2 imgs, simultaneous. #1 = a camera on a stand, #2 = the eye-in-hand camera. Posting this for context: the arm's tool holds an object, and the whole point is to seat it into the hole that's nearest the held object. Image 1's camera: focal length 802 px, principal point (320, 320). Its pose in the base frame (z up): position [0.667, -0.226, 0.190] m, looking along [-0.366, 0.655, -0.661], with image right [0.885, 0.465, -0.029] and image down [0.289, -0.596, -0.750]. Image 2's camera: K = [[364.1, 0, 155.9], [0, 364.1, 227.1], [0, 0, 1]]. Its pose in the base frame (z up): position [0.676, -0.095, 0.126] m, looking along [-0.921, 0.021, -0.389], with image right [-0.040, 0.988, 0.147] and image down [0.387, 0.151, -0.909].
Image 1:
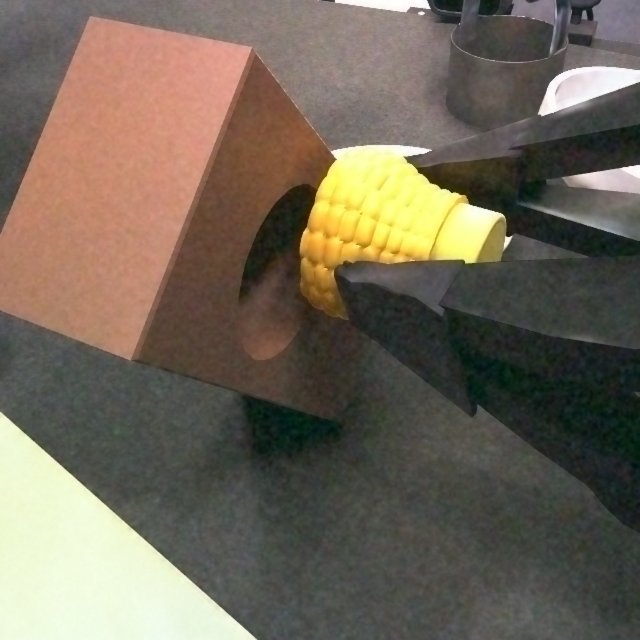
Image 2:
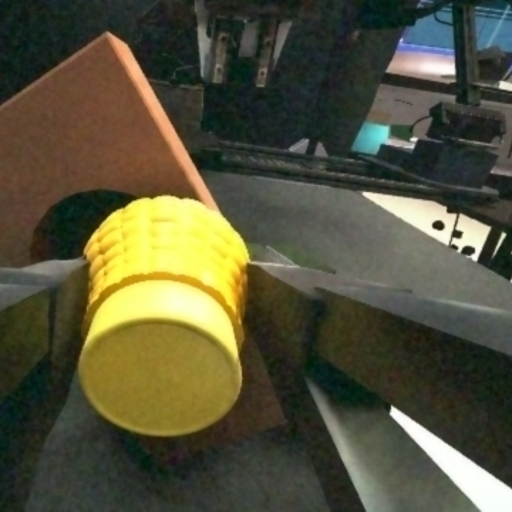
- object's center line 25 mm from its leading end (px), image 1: (437, 258)
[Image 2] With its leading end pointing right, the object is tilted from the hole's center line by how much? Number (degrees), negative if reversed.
1
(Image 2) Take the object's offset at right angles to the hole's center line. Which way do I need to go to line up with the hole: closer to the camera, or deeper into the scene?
Deeper into the scene.
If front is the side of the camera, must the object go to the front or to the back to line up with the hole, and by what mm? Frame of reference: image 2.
To the back, 5 mm.
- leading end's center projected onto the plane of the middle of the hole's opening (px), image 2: (166, 257)
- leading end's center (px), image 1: (337, 227)
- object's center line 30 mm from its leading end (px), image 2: (160, 354)
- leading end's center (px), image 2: (166, 267)
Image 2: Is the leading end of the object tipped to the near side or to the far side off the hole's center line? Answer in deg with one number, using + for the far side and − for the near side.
-1
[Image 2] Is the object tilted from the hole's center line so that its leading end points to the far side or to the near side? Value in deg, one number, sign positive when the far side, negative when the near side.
-1
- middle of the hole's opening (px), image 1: (286, 273)
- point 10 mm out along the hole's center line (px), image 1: (326, 286)
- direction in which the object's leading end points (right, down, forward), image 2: [0.06, -0.40, 0.91]
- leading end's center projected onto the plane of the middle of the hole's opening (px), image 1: (317, 222)
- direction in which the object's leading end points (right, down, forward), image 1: [-0.88, -0.31, 0.36]
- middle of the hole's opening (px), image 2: (106, 263)
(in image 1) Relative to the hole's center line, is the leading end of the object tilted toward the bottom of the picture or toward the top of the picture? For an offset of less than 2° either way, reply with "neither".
neither
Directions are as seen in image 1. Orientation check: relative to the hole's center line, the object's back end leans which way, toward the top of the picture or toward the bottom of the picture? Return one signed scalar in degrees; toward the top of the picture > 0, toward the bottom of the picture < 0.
-1
